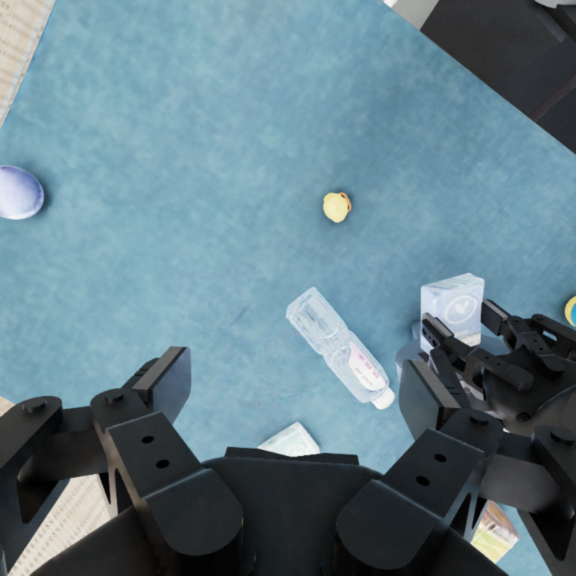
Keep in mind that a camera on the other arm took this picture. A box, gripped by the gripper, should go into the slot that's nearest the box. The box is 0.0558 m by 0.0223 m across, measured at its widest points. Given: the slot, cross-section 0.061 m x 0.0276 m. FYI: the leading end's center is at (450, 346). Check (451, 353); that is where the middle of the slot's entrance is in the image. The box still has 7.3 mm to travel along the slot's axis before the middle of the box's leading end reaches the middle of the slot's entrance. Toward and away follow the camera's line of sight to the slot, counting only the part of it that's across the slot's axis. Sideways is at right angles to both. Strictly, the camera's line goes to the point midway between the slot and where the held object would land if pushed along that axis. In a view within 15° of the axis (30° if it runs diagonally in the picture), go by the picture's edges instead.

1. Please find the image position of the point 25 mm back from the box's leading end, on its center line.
(450, 326)
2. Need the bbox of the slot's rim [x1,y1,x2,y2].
[417, 343, 485, 362]
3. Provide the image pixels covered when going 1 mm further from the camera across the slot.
0.4
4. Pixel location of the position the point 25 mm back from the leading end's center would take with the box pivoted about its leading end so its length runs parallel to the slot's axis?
(447, 324)
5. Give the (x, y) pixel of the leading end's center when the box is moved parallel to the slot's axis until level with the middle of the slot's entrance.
(451, 353)
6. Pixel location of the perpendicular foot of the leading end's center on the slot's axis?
(450, 346)
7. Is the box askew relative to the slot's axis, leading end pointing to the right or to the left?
Left
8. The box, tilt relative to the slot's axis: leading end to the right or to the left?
Left
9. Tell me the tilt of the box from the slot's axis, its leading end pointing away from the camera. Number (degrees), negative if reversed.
+14
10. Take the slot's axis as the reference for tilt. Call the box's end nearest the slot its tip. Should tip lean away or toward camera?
toward
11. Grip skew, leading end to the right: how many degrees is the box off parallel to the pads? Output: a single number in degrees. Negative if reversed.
0
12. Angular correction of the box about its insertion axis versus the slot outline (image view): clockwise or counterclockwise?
clockwise
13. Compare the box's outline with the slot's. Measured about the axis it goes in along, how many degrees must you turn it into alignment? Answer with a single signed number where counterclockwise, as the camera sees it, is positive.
-14 degrees
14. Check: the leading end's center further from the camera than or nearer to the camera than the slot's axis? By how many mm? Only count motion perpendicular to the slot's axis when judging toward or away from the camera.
Hard to tell from this view: somewhere between 9 mm nearer and 2 mm further. A closer look or another angle would help.
